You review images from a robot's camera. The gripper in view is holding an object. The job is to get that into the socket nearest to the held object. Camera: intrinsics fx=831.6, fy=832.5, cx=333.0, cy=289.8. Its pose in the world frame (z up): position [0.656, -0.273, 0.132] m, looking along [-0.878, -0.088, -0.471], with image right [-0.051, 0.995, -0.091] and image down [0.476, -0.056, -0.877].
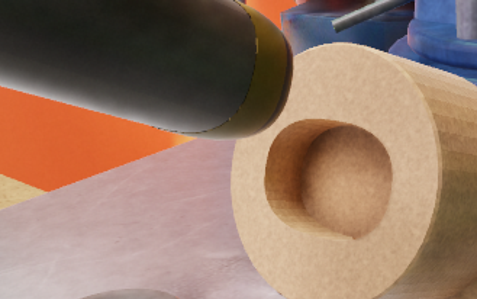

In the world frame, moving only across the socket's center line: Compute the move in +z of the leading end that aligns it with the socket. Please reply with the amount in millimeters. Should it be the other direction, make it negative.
-13.7
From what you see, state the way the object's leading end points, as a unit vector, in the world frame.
[-0.72, 0.51, -0.47]
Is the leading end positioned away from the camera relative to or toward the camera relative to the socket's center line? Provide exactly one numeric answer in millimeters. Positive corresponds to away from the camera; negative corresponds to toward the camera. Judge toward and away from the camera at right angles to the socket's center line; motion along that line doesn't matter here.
-2.6
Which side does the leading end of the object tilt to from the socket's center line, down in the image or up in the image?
down
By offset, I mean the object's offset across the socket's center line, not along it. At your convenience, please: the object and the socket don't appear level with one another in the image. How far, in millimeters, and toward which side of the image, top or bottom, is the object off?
Toward the top, 14.8 mm
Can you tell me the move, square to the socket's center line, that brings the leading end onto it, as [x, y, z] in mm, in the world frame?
[3.2, -5.4, -13.7]
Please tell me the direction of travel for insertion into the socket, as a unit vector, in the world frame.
[-0.75, 0.54, -0.39]
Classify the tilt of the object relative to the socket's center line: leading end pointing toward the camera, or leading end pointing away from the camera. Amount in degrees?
1 degree away
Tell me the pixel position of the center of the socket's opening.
(324, 179)
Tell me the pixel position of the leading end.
(232, 79)
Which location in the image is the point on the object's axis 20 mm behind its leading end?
(136, 45)
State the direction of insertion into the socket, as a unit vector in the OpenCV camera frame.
[0.61, -0.05, 0.79]
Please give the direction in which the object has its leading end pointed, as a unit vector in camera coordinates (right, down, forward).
[0.58, 0.04, 0.81]
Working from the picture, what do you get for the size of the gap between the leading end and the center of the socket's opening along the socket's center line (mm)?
31.0
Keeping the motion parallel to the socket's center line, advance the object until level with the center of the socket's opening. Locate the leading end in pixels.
(346, 104)
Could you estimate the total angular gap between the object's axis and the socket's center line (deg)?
5
